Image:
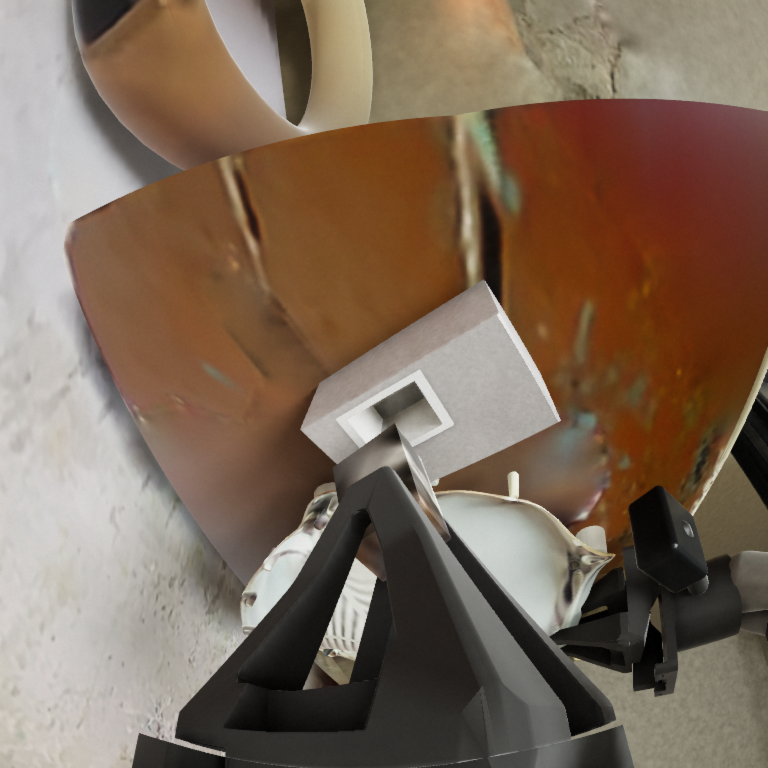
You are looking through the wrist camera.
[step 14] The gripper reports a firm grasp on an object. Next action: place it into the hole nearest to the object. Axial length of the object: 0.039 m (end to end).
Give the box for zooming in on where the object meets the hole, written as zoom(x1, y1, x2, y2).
zoom(270, 310, 500, 540)
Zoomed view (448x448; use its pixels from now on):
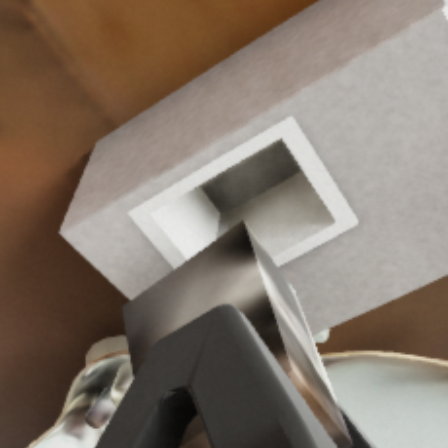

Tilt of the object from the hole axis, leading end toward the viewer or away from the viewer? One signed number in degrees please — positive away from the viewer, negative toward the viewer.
11

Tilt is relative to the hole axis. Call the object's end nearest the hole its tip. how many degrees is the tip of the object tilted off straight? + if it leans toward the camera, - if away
-11°

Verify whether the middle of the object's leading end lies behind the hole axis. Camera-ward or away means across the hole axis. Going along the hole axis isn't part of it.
Yes

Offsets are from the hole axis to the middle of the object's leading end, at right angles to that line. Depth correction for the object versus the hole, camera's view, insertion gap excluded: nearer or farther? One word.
nearer
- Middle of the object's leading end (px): x=208, y=299
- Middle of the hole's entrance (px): x=243, y=219
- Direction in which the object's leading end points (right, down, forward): [-0.11, -0.39, 0.91]
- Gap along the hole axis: 16.6 mm
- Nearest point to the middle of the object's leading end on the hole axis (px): x=235, y=280
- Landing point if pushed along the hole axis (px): x=218, y=237
